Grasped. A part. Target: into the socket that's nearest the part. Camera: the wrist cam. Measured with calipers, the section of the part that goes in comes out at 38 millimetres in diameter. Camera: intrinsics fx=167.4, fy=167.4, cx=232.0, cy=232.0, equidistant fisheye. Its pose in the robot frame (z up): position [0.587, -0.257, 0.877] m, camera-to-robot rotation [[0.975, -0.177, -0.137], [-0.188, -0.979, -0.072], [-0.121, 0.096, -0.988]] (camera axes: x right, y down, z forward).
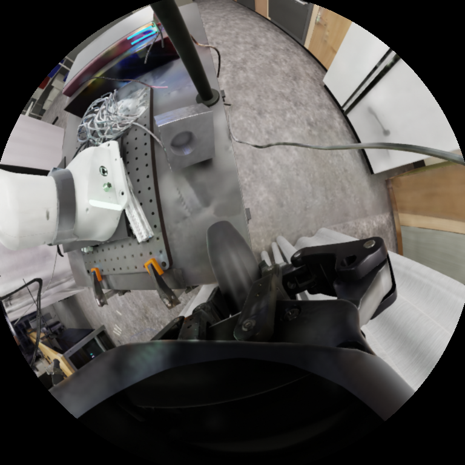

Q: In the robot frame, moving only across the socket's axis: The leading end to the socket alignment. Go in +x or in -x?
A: +x
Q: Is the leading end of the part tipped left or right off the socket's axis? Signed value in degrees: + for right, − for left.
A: 5
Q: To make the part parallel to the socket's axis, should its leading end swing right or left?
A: left
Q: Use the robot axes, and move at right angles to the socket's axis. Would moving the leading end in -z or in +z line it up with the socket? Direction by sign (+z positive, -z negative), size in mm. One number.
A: 1.7
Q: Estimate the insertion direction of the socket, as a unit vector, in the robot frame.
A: [-0.37, 0.84, -0.40]
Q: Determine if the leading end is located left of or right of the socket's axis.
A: left
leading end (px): (218, 227)
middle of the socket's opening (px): (184, 143)
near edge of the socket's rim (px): (178, 133)
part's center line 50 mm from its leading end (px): (238, 275)
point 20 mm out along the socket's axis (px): (188, 150)
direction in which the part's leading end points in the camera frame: [-0.38, -0.83, 0.41]
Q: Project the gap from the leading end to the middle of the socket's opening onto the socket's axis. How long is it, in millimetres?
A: Hard to tell from this far: about 135 to 162 mm. A closer look would settle it.
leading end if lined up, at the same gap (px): (230, 218)
